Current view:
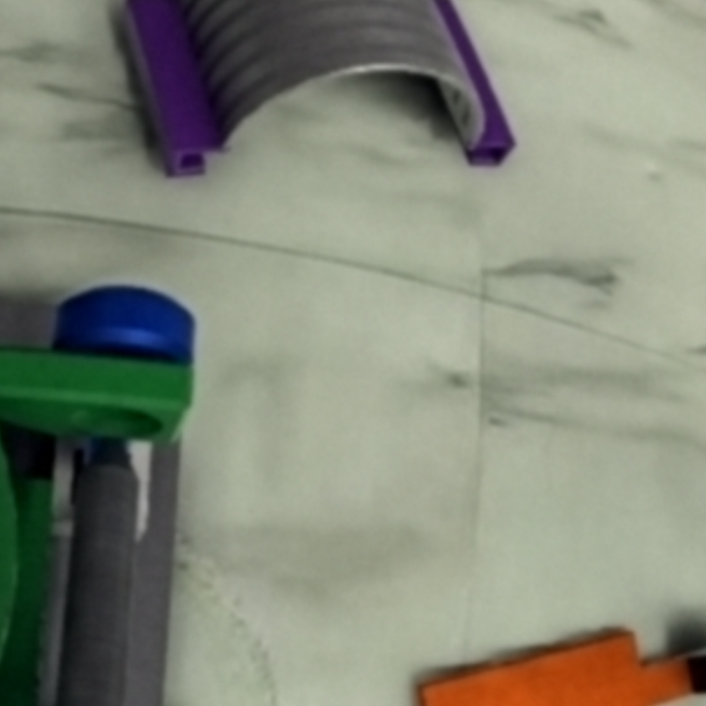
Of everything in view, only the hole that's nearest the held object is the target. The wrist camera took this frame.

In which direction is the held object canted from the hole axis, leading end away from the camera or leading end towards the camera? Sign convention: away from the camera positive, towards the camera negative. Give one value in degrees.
+17
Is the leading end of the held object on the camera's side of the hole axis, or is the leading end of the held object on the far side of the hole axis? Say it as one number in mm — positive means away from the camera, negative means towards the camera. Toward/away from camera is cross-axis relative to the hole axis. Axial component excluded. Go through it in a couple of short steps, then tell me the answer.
Leading end at (112, 441), hole at (117, 422)
Gap along the axis ≈ 3.5 mm
Pushed straight in, it lands at (113, 425)
Its miss has a component of 3.0 px away from the camera
Scale that way ≈ 1.59 px/mm
Offset = 3.0 / 1.59 = 1.9 mm
Final answer: +1.9
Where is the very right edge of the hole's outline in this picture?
(159, 425)
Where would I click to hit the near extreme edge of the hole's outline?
(118, 408)
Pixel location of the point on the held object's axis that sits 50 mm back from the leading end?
(91, 684)
